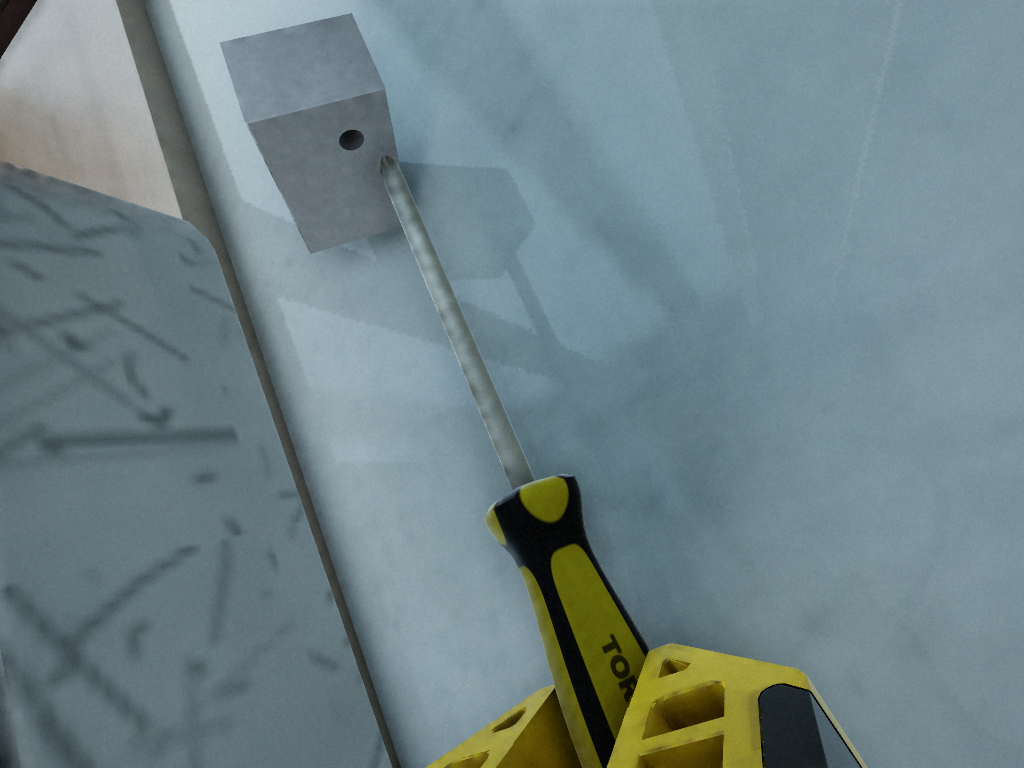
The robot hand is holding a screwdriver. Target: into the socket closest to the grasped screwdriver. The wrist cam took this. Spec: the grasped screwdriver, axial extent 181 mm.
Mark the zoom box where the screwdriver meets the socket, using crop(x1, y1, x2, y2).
crop(320, 90, 450, 220)
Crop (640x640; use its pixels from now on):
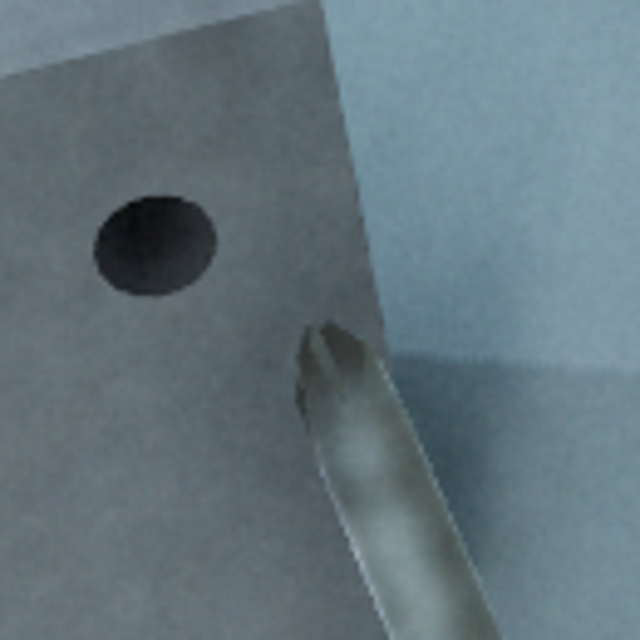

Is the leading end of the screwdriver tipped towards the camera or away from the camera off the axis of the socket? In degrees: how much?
1 degree towards

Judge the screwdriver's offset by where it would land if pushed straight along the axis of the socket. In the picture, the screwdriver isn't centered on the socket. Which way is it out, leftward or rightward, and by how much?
Rightward, 6.0 mm

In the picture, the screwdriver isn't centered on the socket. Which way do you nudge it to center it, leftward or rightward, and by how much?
Leftward, 6.0 mm

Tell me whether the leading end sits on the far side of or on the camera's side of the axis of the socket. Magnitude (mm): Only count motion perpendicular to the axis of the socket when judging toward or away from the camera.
3.4 mm to the far side
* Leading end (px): (317, 332)
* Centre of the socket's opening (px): (155, 247)
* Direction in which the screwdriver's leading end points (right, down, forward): [-0.39, -0.87, 0.31]
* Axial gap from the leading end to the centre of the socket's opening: 5.4 mm
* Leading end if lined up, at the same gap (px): (187, 325)
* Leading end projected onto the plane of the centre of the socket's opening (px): (285, 256)
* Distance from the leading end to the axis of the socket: 6.9 mm
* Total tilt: 1 degree
